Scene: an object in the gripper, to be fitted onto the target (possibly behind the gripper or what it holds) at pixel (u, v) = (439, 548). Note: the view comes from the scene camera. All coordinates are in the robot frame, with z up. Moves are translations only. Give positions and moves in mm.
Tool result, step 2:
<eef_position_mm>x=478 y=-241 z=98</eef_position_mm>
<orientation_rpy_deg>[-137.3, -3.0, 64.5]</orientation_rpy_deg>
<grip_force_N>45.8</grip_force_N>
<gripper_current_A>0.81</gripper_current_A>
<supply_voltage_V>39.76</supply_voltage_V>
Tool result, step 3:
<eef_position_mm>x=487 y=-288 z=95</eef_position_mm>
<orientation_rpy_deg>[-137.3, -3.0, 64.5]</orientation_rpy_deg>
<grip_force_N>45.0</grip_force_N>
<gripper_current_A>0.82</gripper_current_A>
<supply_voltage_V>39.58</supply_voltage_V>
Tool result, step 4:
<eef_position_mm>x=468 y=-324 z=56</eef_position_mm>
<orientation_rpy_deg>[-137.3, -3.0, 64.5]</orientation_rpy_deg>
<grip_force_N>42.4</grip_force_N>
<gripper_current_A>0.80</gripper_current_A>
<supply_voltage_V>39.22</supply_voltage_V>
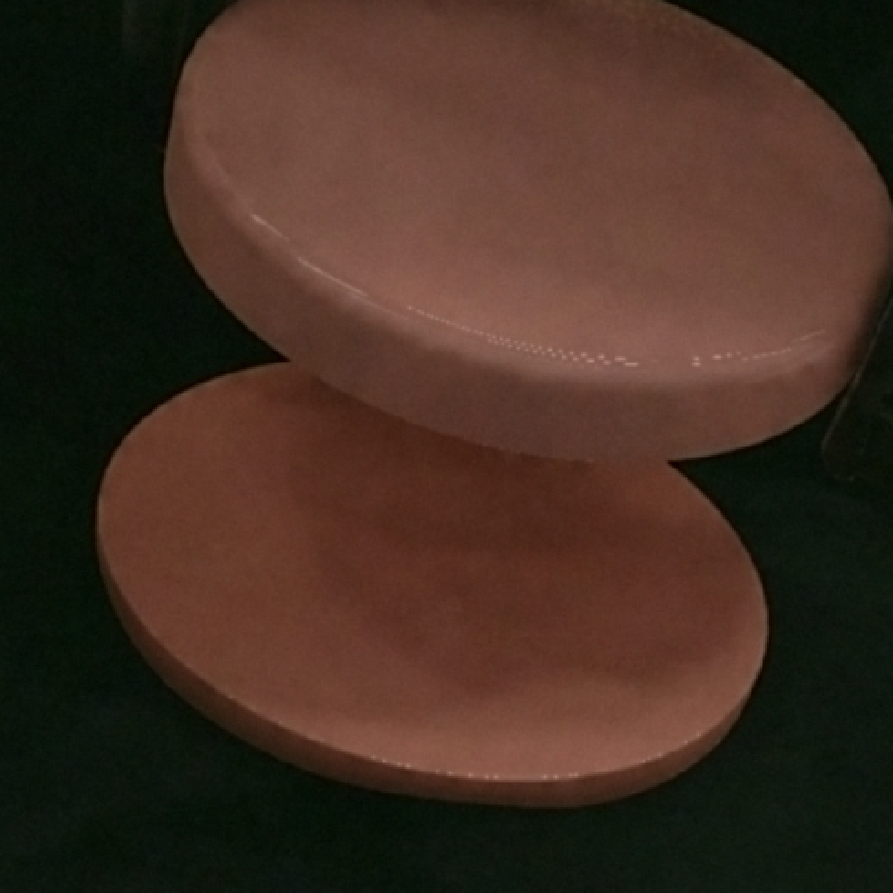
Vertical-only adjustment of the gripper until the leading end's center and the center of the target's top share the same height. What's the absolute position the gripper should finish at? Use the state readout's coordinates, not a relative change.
x=468 y=-324 z=26
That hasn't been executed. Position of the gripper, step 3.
x=487 y=-288 z=95
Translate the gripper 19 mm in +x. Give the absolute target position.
x=487 y=-324 z=56
